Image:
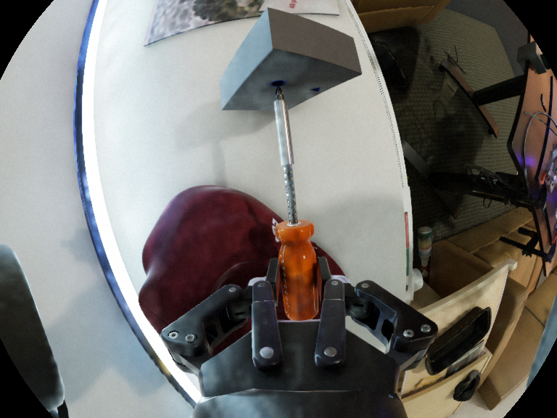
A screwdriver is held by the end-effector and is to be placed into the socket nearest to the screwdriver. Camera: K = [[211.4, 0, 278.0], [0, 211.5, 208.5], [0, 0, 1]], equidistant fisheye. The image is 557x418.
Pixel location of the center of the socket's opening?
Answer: x=278, y=83
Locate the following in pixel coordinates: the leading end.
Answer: x=278, y=86
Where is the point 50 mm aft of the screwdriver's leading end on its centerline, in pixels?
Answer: x=286, y=150
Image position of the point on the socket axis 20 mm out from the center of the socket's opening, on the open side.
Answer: x=281, y=108
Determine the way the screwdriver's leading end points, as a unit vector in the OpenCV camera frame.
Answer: [-0.11, -0.98, -0.18]
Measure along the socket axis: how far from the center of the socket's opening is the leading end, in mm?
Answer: 2 mm
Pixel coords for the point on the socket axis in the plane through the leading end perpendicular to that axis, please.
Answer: x=278, y=85
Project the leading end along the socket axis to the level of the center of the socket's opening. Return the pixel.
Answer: x=278, y=84
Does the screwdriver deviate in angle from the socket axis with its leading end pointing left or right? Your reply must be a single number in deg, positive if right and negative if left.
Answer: -1
